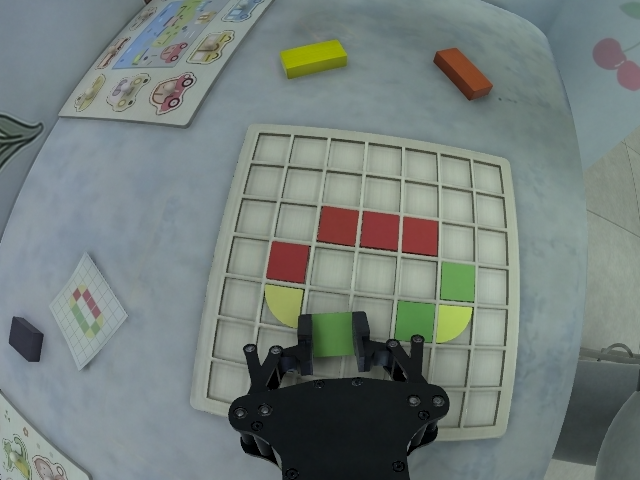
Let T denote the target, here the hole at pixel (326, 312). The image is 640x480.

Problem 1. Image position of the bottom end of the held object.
[332, 334]

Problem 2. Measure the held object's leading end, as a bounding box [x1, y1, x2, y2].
[309, 311, 354, 356]

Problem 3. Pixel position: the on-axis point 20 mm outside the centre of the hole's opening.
[326, 310]

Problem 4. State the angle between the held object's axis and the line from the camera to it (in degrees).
7

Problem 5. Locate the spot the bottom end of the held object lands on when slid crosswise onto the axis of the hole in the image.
[326, 311]

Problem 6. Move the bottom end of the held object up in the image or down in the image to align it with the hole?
Up

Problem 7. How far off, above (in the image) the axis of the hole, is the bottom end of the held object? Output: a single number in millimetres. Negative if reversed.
-13.9

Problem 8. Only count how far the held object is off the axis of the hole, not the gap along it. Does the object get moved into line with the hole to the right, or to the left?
left

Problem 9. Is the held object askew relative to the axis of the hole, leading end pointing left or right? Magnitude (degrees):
Can't tell exactly from this view: somewhere between 32 degrees left and 9 degrees right. A closer look or another angle would help.

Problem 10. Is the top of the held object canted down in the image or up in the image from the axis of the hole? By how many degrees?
Unclear from this view: probably between 18 degrees up and 24 degrees down. A closer look or another angle would help.

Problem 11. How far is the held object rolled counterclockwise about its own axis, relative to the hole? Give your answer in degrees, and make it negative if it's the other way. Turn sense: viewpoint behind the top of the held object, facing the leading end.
11
